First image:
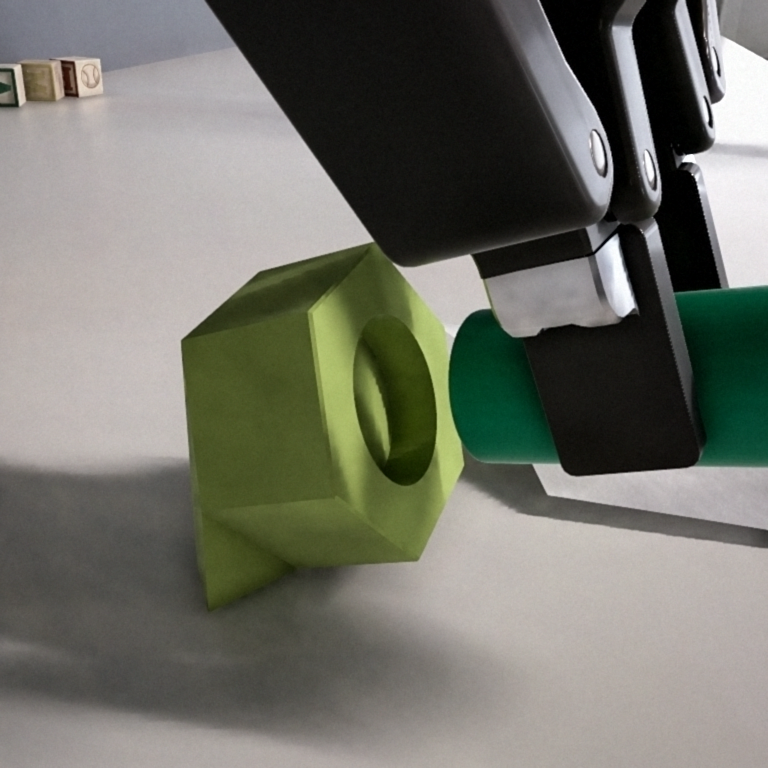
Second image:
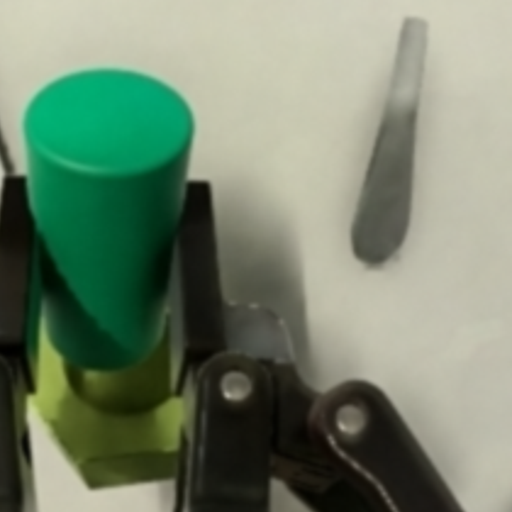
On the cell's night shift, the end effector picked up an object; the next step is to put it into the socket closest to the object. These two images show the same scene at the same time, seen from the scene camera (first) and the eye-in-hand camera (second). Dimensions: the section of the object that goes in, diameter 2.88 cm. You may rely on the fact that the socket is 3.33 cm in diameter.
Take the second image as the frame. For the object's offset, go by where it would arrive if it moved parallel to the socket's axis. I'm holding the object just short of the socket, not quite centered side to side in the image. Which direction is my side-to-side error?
Leftward.

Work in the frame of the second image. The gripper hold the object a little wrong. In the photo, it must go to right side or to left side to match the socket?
Right side

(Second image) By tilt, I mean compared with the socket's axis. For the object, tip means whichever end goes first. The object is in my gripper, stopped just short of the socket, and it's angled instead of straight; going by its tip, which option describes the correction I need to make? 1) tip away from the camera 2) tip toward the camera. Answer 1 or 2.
1

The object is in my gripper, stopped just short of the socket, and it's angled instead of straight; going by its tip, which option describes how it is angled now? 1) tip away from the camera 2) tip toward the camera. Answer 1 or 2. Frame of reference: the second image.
2

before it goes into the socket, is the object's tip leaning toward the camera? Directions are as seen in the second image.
yes

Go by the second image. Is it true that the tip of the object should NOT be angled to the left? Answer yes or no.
yes

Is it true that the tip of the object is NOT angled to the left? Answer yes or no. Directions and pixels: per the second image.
no

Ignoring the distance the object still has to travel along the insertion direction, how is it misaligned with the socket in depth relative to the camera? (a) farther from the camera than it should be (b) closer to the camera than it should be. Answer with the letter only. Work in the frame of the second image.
a

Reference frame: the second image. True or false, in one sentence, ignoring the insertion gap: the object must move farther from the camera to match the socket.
False, it must not move farther from the camera.

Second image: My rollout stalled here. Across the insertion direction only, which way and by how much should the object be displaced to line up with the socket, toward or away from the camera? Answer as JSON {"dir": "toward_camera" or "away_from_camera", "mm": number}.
{"dir": "toward_camera", "mm": 2.2}
